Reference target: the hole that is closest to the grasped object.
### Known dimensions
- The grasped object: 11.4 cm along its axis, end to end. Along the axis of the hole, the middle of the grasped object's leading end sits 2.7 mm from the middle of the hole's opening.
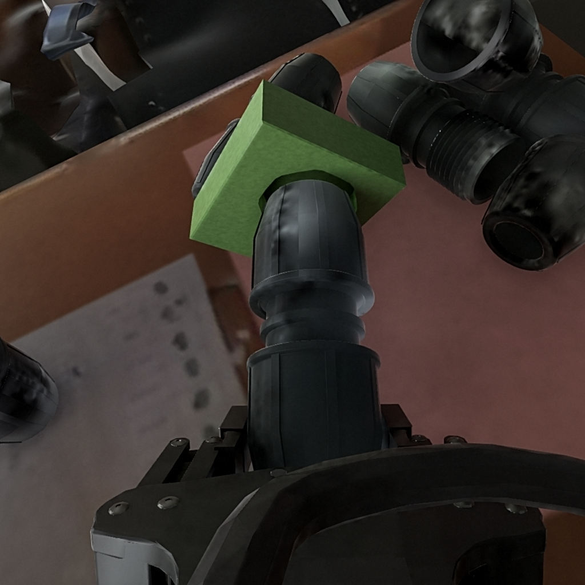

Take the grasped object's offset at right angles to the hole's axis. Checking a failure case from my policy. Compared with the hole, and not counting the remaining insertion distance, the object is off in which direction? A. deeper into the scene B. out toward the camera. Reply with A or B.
B
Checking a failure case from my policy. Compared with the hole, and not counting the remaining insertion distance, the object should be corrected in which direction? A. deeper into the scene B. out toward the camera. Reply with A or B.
A
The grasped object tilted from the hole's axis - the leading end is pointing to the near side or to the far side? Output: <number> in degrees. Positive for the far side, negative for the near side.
-5
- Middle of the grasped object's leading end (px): (308,204)
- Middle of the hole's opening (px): (308,206)
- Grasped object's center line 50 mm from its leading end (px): (311,315)
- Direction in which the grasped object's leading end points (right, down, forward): [-0.01, -0.90, 0.43]
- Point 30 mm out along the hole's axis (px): (310,264)
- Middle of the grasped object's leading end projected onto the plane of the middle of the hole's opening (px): (308,199)
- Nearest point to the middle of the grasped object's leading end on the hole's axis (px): (308,211)
